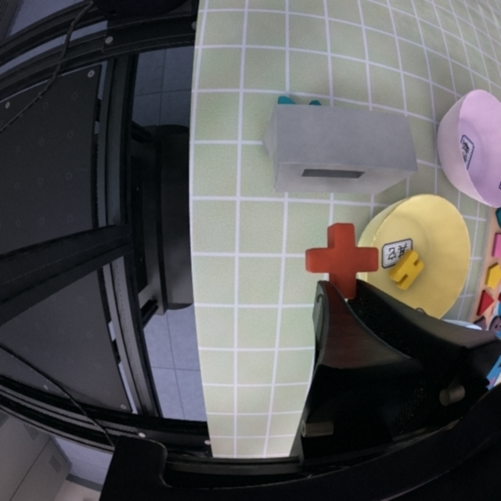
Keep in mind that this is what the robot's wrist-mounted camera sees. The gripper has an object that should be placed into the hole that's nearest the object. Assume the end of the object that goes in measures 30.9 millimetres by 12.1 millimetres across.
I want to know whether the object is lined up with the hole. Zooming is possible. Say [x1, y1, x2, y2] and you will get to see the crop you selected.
[250, 110, 470, 330]
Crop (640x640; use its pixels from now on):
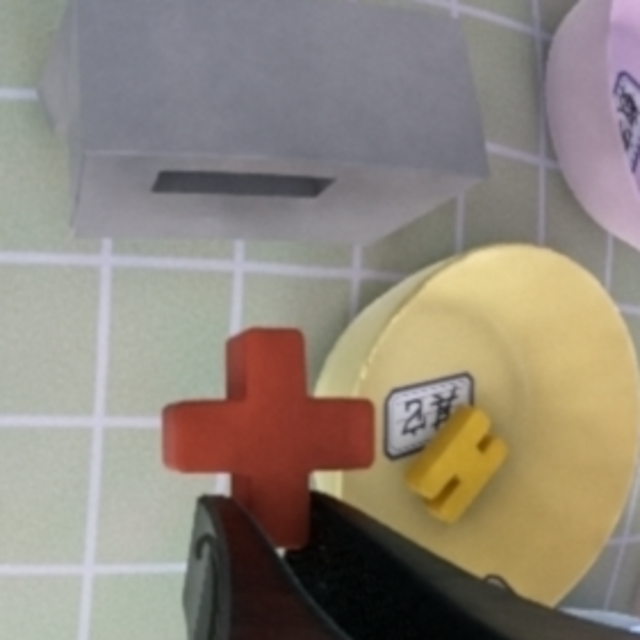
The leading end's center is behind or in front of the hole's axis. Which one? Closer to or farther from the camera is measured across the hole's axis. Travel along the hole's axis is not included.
in front
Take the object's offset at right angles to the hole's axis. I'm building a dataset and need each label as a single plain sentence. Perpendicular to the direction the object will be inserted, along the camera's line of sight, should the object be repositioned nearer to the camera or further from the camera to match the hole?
It should be repositioned further from the camera.
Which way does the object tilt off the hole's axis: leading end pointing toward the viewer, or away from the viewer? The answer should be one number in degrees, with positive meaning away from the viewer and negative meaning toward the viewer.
1
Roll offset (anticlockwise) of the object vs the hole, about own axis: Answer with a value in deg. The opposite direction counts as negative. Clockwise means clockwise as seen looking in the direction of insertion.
-2
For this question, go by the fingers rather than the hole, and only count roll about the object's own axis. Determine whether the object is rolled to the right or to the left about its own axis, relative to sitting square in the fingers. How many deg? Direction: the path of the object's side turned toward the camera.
2 degrees left
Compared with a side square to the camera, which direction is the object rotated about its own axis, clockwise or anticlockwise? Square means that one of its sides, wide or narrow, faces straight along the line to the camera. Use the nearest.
clockwise
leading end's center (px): x=262, y=331
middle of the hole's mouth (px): x=243, y=184
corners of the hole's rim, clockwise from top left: x=160, y=169, x=339, y=178, x=314, y=198, x=149, y=192
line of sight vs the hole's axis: 72 degrees
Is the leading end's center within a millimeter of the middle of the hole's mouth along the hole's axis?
no
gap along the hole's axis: 27.1 mm
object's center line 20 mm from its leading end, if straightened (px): x=264, y=460
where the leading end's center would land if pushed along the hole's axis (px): x=252, y=166
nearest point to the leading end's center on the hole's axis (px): x=251, y=338
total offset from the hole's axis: 9.7 mm
